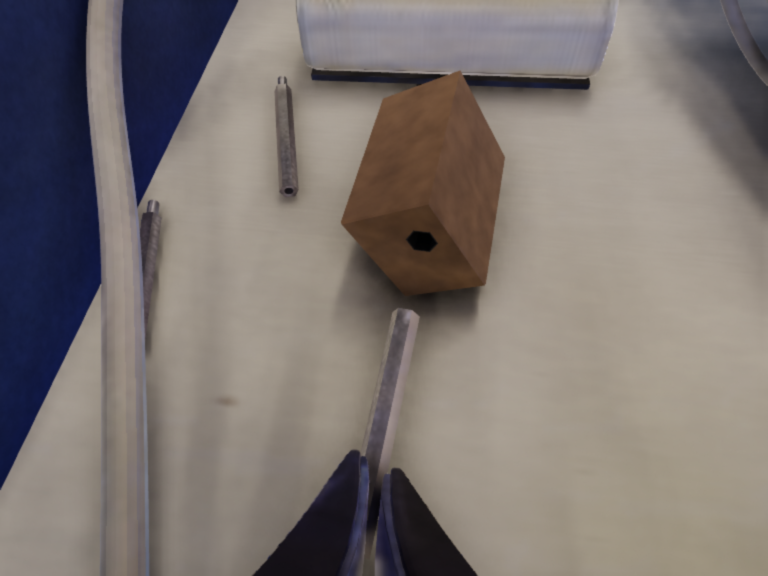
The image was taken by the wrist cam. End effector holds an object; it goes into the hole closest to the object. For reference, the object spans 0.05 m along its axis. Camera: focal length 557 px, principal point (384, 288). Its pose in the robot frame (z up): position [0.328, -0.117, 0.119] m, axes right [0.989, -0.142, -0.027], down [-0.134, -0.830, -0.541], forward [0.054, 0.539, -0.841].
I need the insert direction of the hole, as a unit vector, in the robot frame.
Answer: [0.36, 0.93, 0.00]
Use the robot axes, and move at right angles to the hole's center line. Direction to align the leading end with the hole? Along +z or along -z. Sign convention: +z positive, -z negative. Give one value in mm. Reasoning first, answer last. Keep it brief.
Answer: Move right ≈ -0.3 mm, along [0.93, -0.35, -0.11]
Move to the far side ≈ -0.5 mm, along [-0.10, 0.04, -0.99]
z: -0.3 × -0.11 + -0.5 × -0.99 = 0.5 mm
=> 0.5
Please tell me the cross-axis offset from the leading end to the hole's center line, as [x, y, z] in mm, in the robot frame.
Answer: [-0.2, 0.1, 0.6]
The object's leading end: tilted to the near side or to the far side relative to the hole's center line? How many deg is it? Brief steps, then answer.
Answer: If it were straight, the object would be seen about 61° from end-on
It's seen about 69° from end-on
Its back end leans 69 - 61 = 8° to the far side, so its leading end points to the near side
=> Near side, 8°
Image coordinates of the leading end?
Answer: (406, 314)
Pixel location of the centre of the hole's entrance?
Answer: (421, 241)
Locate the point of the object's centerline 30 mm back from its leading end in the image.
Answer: (372, 468)
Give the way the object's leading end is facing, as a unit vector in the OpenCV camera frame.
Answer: [0.21, -0.89, 0.40]
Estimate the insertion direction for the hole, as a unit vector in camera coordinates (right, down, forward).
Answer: [0.22, -0.82, 0.52]
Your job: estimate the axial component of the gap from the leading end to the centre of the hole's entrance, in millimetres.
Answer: 18.1 mm
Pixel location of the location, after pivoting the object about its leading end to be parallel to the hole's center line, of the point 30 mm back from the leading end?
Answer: (371, 463)
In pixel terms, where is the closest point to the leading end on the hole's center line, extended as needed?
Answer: (405, 312)
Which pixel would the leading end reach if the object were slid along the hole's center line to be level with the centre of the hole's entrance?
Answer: (422, 243)
